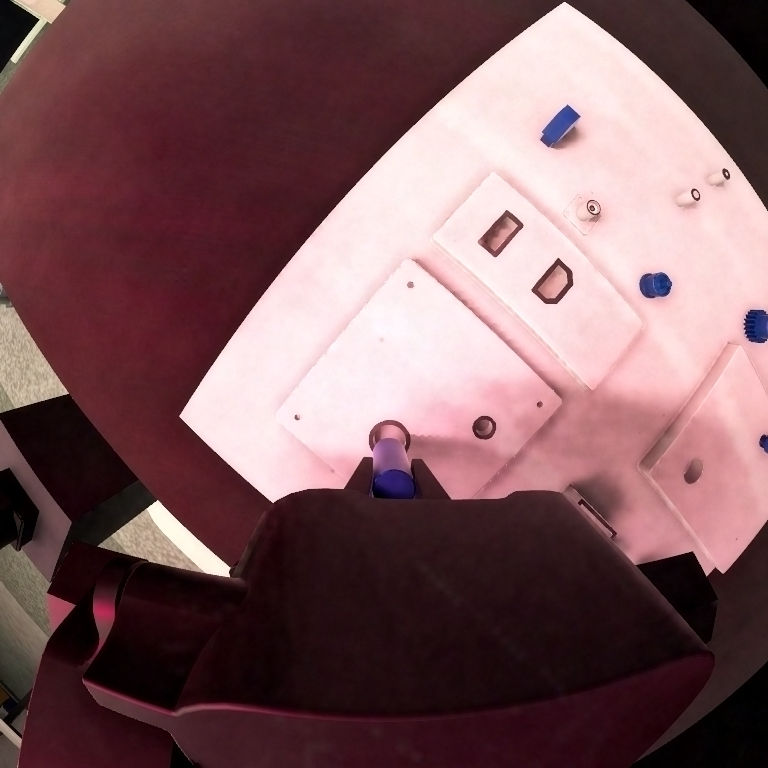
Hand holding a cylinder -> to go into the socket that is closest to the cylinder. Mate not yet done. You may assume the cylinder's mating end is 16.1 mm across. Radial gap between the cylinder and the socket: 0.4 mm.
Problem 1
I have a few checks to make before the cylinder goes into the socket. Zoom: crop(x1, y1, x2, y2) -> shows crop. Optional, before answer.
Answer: crop(340, 410, 470, 540)
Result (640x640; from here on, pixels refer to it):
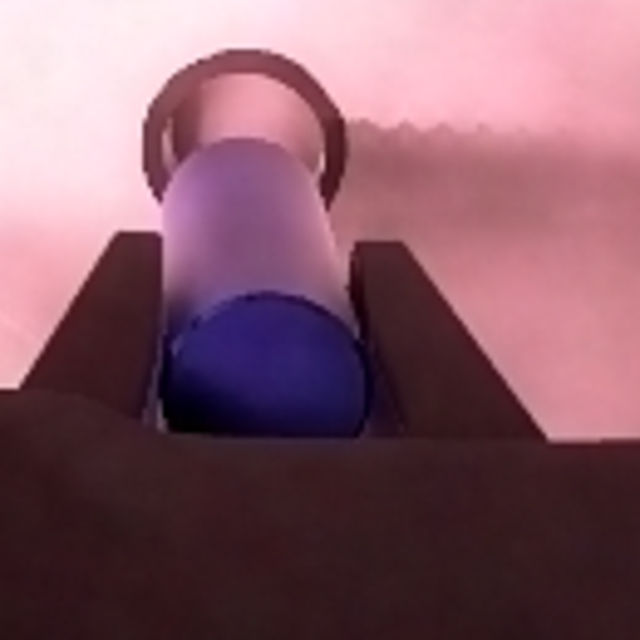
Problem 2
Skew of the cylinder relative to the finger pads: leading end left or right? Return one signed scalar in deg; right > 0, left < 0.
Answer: 0.7
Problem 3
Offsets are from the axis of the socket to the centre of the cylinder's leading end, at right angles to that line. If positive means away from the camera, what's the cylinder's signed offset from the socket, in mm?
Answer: +2.5 mm
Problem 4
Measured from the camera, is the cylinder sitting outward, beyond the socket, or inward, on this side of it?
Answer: Outward
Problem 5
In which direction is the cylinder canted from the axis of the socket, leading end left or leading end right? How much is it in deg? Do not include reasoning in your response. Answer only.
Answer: Left, 4.7°
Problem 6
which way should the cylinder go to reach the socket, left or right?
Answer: left
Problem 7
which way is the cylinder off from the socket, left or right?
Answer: right
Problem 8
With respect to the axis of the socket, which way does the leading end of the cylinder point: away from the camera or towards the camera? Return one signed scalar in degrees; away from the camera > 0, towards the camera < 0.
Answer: 4.9
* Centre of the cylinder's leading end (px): [241, 213]
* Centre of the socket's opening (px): [243, 151]
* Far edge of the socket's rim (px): [229, 226]
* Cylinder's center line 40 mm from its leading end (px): [259, 349]
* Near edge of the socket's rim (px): [258, 74]
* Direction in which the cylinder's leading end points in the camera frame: [-0.02, -0.09, 1.00]
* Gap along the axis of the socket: 12.1 mm
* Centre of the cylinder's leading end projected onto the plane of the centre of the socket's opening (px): [248, 175]
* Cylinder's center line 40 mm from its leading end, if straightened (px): [211, 380]
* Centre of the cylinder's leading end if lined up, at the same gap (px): [236, 188]
